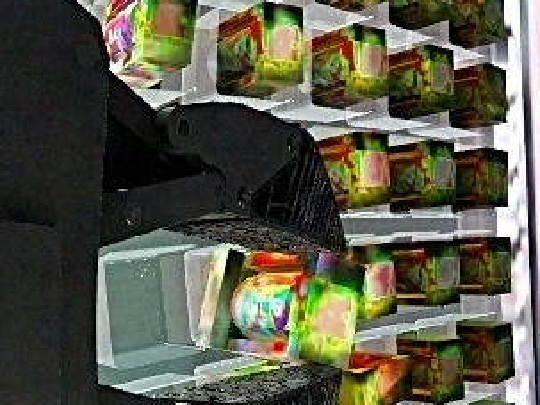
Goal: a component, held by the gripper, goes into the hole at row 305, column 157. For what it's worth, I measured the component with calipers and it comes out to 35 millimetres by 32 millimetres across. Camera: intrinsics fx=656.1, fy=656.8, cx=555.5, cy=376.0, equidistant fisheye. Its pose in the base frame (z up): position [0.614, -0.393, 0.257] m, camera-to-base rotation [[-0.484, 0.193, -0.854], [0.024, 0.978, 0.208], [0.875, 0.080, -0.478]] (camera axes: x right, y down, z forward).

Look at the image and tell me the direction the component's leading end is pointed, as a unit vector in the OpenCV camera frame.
[-0.88, -0.08, 0.48]

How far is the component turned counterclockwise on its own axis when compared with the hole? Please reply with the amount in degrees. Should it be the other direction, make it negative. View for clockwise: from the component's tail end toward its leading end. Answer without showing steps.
-20

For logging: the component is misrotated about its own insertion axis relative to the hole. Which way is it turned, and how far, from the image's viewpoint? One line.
clockwise 20 degrees

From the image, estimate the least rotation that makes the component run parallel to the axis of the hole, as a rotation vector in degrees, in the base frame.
[0, 0, 0]

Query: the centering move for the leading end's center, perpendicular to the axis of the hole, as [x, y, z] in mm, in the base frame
[21.8, -3.7, 0.0]

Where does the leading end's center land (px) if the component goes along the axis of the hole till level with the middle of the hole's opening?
[208, 308]

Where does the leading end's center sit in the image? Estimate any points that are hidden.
[237, 308]

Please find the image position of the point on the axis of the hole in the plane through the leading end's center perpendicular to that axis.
[184, 305]

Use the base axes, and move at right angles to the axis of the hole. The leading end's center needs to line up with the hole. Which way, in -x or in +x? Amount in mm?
21.8 mm +x

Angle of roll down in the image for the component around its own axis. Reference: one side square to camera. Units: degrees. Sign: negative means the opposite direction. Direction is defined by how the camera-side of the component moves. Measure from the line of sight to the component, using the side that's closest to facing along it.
-12

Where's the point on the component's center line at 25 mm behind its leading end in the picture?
[279, 309]

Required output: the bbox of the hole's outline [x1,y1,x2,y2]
[103, 244, 209, 373]

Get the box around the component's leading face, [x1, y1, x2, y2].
[194, 260, 278, 352]

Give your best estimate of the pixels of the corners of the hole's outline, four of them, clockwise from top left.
[103, 253], [200, 244], [209, 352], [115, 373]

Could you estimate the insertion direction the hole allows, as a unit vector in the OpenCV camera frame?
[-0.87, -0.08, 0.48]

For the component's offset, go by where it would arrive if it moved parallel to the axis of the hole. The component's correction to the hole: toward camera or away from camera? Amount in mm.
Toward camera, 22.1 mm.

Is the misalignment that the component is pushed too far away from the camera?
Yes
